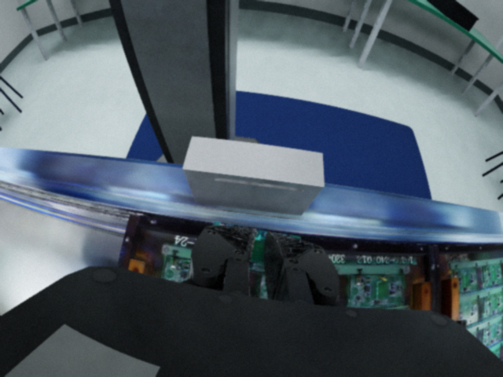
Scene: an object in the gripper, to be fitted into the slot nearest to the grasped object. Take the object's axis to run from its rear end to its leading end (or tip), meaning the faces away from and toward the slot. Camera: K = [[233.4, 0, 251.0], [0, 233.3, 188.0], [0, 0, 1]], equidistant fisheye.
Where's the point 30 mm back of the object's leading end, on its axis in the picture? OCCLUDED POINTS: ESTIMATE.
[250, 268]

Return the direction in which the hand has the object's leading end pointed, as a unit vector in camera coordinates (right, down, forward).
[0.17, -0.88, 0.45]

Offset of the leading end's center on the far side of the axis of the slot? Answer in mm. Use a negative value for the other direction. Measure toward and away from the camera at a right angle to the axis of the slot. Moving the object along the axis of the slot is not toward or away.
14.7

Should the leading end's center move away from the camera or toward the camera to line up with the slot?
Toward

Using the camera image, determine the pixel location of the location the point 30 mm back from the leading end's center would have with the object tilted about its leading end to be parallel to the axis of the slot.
[253, 269]

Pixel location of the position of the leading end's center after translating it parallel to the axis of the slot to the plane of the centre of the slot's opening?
[261, 193]

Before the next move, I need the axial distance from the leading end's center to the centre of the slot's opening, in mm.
29.8 mm

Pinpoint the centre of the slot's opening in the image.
[260, 184]

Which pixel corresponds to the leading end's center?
[257, 229]

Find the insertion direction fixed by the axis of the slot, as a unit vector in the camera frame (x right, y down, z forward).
[0.11, -0.89, 0.44]
